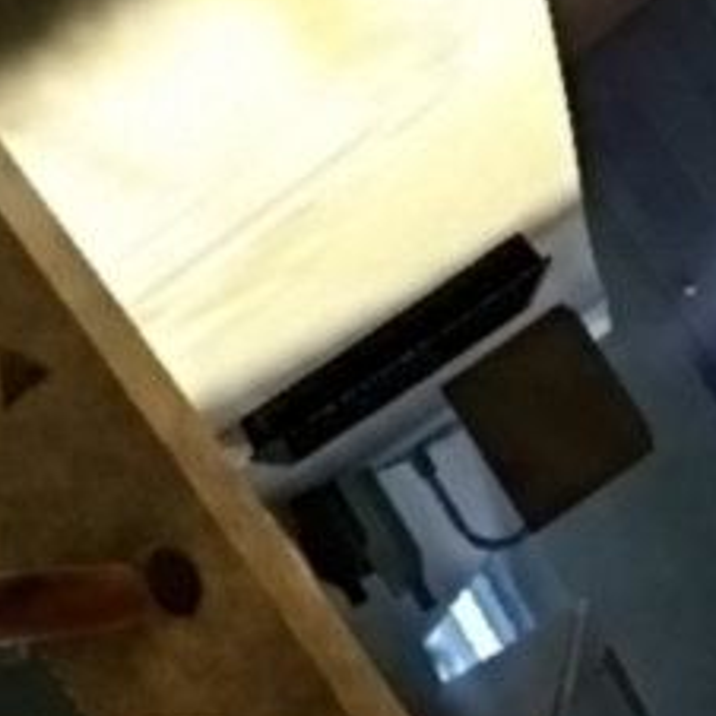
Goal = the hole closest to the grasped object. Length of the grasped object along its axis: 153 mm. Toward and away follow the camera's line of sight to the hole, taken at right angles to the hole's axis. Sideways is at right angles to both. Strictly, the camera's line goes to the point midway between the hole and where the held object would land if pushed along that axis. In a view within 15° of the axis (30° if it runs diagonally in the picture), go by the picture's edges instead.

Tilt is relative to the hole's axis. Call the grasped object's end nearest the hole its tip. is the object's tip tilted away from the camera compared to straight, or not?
no
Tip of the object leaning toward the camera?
Yes
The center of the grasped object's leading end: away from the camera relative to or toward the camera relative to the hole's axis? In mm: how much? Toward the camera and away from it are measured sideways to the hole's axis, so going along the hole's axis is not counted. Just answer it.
away, 4.7 mm
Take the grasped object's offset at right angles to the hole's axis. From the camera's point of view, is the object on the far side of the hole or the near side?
The far side
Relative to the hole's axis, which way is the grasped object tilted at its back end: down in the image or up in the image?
up
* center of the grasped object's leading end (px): [125, 595]
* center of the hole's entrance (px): [161, 586]
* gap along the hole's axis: 3.0 mm
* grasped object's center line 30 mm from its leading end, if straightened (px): [48, 627]
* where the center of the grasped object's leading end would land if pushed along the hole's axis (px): [131, 592]
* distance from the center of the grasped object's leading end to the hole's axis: 4.7 mm
